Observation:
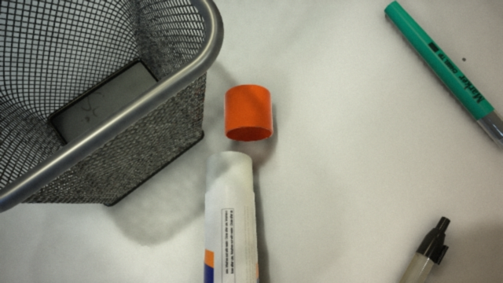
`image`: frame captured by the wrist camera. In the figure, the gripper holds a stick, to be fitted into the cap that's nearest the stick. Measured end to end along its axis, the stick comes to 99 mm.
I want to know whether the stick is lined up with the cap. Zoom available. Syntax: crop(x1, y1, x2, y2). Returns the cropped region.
crop(90, 23, 350, 283)
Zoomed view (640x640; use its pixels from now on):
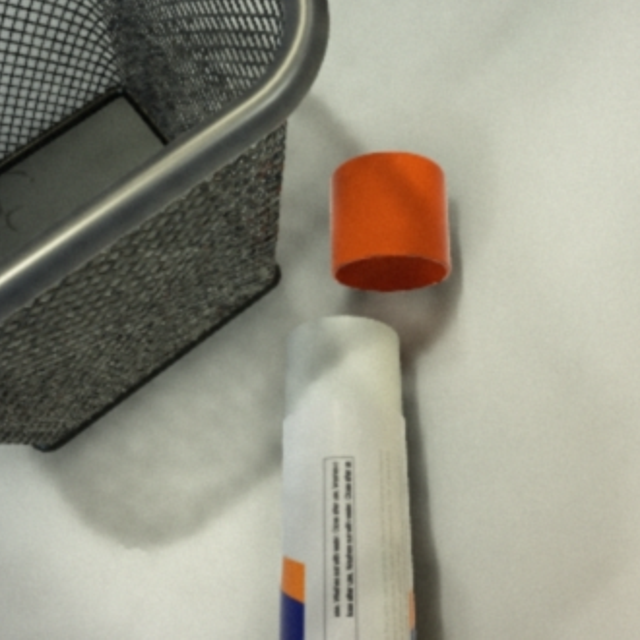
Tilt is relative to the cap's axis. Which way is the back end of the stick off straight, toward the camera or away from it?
Toward the camera, by 12°.
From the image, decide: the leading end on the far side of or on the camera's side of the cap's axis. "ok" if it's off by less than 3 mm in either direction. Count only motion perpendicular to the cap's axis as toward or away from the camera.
ok
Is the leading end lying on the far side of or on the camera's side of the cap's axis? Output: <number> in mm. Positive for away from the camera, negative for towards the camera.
-1.1
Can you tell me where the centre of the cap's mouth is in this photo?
(391, 274)
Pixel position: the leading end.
(342, 342)
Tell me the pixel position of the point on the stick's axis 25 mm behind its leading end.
(344, 449)
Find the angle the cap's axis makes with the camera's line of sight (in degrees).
72
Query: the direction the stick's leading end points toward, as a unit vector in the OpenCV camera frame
[-0.04, -0.87, 0.49]
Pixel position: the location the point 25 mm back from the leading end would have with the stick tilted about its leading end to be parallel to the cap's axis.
(344, 455)
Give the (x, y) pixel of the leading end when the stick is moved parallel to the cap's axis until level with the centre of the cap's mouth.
(341, 274)
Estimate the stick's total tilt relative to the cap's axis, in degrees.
12
